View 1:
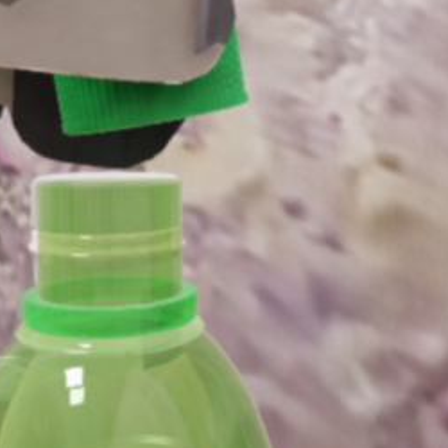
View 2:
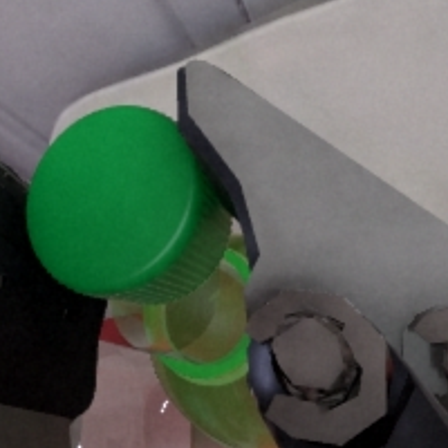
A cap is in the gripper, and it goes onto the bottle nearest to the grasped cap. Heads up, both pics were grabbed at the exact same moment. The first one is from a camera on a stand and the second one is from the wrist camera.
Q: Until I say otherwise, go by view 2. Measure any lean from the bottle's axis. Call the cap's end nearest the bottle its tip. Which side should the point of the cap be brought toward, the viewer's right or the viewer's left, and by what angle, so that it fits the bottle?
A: The viewer's right, 6°
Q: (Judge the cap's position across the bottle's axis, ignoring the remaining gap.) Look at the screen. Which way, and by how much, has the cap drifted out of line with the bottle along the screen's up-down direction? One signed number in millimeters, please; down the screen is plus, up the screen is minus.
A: -9.7 mm
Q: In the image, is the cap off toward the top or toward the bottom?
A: Top
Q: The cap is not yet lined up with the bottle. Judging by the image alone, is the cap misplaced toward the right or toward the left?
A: Toward the right
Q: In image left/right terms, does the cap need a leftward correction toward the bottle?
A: Yes
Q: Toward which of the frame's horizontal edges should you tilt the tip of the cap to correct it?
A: Toward the bottom edge
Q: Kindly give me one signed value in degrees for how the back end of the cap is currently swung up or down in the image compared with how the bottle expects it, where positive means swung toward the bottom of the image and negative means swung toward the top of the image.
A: +9°
